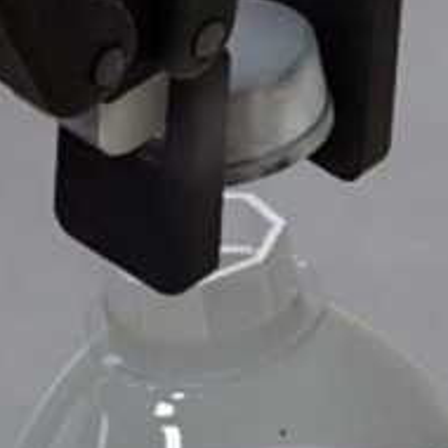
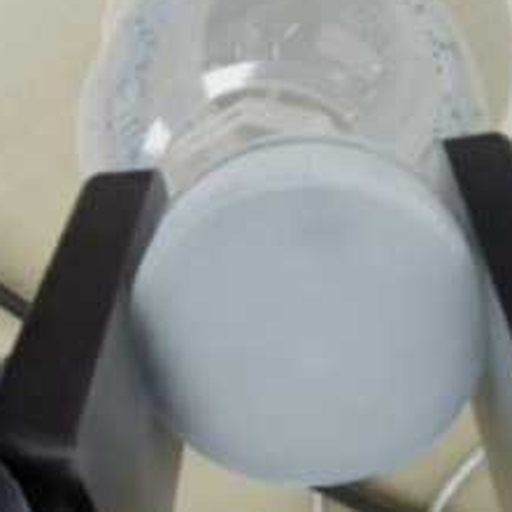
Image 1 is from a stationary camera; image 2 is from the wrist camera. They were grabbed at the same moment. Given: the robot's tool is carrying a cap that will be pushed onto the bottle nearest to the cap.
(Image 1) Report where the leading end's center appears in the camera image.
(219, 132)
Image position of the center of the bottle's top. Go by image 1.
(192, 237)
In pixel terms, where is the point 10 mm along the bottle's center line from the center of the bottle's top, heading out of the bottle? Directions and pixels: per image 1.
(179, 168)
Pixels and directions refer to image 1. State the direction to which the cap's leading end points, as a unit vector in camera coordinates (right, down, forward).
[0.12, 0.85, 0.51]
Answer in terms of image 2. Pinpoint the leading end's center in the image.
(309, 287)
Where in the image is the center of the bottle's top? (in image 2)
(261, 218)
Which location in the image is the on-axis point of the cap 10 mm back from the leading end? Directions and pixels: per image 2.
(308, 334)
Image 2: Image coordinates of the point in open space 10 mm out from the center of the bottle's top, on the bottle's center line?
(253, 249)
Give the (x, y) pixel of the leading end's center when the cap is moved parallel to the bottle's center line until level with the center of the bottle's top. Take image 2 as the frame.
(311, 240)
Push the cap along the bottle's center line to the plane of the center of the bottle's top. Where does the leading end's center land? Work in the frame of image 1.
(235, 225)
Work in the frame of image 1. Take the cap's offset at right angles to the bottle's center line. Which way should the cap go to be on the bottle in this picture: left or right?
left
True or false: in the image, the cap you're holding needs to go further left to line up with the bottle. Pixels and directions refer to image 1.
True
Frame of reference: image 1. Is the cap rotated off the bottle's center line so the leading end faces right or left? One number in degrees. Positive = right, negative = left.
0
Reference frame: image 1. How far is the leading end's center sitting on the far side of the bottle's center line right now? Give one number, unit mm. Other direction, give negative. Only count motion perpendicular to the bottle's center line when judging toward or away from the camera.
1.0
